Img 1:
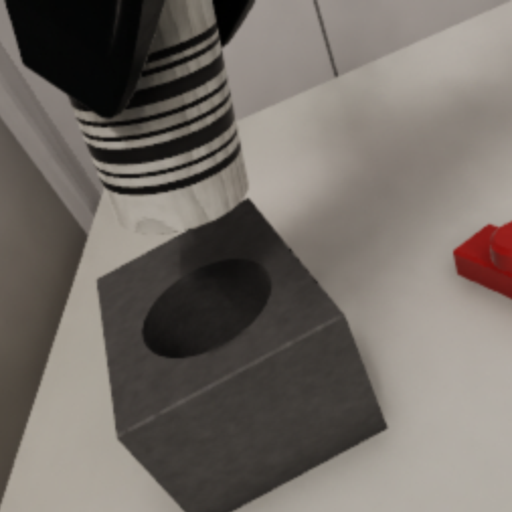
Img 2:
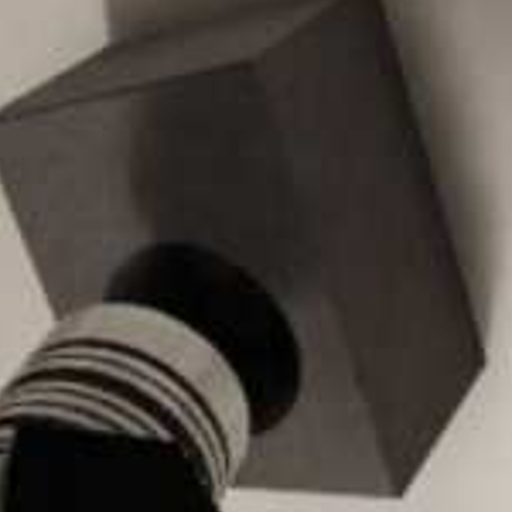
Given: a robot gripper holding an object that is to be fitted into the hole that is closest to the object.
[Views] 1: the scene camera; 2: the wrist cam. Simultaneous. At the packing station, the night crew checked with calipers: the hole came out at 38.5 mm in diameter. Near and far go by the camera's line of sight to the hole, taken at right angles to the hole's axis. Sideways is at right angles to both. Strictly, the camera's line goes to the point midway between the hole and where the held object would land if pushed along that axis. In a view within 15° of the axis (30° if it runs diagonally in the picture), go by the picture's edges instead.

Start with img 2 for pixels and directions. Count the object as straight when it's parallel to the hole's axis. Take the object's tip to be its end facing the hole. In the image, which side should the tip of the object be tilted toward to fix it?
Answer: Right
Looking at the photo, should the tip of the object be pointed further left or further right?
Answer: It should be pointed further right.
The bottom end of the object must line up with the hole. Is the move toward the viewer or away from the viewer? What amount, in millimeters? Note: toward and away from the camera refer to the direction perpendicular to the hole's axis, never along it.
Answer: 9.8 mm away
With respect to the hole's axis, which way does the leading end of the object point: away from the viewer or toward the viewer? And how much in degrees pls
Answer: 7.9° away
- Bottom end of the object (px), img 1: (181, 197)
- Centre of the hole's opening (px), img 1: (205, 304)
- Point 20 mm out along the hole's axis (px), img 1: (171, 247)
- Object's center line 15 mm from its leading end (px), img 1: (164, 139)
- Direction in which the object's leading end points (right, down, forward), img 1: [0.19, 0.75, 0.63]
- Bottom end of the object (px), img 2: (138, 402)
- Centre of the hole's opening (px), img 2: (197, 343)
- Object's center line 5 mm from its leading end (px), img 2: (126, 421)
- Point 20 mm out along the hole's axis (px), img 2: (135, 405)
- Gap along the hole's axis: 27.7 mm
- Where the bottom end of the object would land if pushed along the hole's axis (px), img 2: (227, 313)
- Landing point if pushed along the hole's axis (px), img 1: (226, 281)
